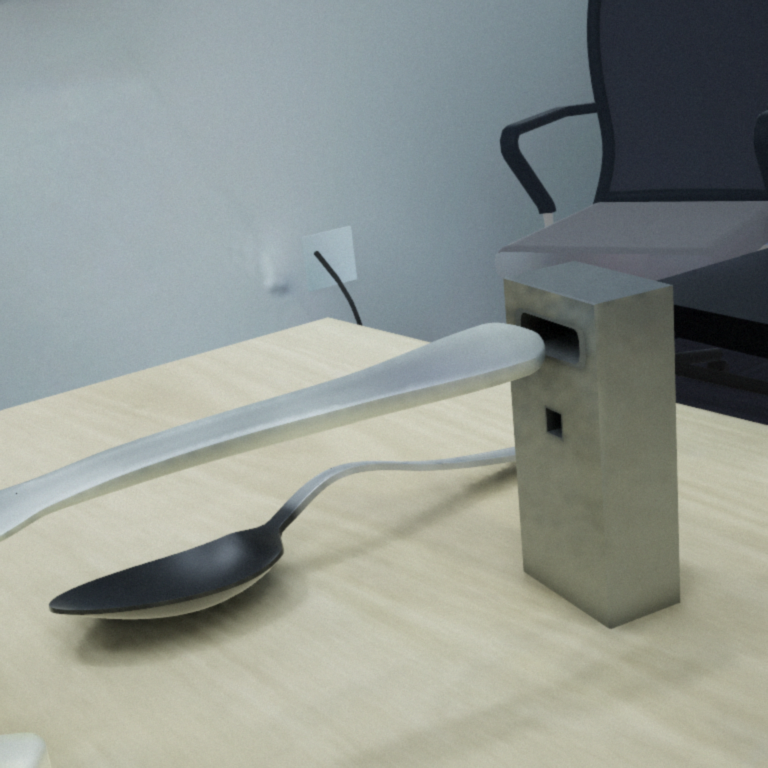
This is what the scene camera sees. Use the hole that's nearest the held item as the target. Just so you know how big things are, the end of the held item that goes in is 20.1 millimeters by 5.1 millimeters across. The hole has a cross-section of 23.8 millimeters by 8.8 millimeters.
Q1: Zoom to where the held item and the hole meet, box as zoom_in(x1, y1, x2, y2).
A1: zoom_in(220, 150, 670, 600)
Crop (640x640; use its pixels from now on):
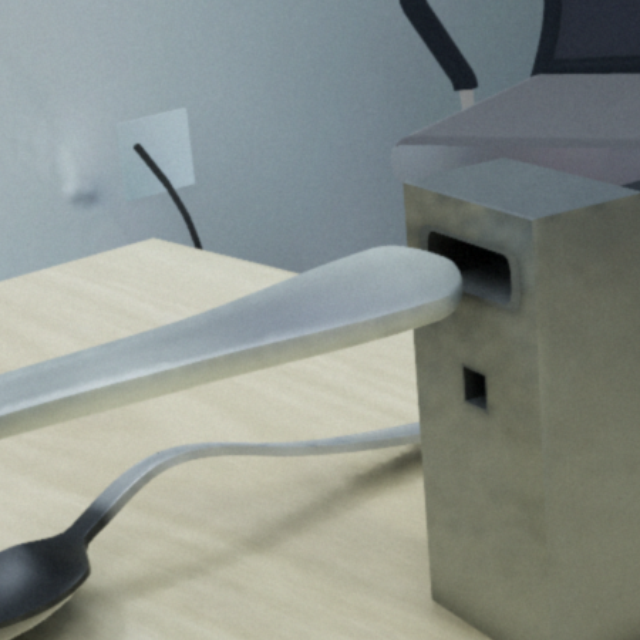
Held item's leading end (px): x=452, y=269
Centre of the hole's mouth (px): x=468, y=267
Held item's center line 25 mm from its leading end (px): x=320, y=310
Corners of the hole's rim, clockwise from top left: x=426, y=229, x=509, y=256, x=512, y=309, x=429, y=278
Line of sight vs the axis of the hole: 58°
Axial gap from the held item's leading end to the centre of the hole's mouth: 3 mm
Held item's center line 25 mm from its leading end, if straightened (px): x=320, y=303
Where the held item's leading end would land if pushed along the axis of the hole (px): x=468, y=265
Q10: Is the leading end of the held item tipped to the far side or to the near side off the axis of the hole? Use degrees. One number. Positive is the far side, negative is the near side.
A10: -1
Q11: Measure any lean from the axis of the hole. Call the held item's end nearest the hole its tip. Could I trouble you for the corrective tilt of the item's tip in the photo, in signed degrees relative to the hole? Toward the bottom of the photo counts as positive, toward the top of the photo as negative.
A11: +3°
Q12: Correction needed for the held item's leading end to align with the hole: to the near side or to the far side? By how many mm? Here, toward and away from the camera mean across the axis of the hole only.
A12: 0 mm
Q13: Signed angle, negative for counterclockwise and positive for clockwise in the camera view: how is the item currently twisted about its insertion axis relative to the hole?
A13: 14°
